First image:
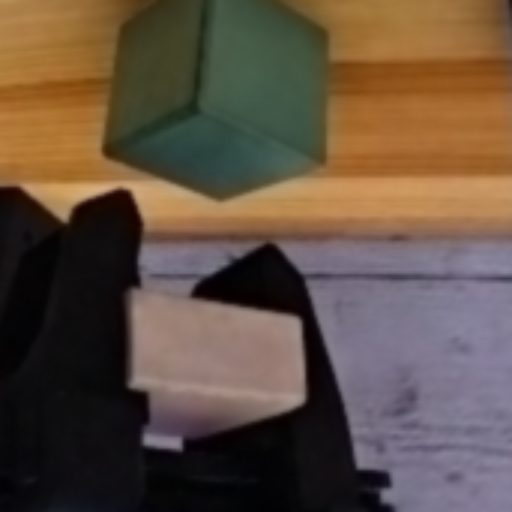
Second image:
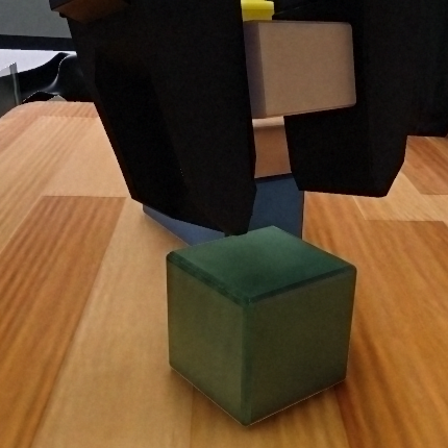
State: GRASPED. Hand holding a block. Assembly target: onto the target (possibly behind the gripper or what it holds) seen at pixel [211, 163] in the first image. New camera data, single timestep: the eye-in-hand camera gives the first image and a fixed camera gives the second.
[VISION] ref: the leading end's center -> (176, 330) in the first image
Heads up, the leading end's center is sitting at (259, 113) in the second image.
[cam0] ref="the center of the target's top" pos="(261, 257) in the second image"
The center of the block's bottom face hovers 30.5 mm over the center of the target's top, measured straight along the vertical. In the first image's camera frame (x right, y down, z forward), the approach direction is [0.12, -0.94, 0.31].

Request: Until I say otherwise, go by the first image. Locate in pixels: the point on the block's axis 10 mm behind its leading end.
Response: (177, 389)
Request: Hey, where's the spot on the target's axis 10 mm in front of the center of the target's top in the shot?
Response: (206, 216)
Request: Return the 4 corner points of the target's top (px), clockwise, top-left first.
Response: (96, 157), (198, 107), (329, 170), (220, 205)
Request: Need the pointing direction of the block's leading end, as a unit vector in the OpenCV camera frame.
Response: [0.00, -0.89, 0.46]
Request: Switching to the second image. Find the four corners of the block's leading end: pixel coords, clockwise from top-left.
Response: (145, 123), (254, 110), (369, 104), (266, 119)
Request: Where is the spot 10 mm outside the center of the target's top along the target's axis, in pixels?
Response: (263, 213)
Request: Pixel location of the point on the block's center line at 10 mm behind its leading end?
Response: (254, 57)
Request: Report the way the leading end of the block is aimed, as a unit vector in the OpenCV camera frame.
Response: [0.07, 0.95, 0.31]
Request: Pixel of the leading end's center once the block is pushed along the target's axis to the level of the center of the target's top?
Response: (255, 262)
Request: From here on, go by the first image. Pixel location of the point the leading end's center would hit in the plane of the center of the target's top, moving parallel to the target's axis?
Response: (194, 160)
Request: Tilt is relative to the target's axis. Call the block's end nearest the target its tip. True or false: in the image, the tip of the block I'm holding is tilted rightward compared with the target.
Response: False
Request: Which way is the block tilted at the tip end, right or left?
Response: Left
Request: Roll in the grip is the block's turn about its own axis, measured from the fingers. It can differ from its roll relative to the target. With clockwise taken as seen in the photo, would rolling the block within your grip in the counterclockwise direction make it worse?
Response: Yes
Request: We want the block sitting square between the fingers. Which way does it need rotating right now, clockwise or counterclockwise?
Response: It needs rotating clockwise, by 9.1°.
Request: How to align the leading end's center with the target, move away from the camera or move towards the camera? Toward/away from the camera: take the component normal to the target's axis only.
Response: Away
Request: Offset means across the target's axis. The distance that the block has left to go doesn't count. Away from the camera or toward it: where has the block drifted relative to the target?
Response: Toward it
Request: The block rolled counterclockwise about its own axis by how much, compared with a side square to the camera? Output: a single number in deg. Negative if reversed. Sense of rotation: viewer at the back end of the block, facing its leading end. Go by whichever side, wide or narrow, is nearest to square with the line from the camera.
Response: -28.1
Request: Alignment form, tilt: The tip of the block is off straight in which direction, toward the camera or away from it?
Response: The tip is off straight by 9.4° away from the camera.
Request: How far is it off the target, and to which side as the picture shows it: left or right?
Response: 3 mm to the left
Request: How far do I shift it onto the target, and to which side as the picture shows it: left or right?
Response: 3 mm to the right
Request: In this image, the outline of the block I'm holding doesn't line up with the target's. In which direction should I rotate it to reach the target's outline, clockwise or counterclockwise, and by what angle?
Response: Clockwise, 10.9°.
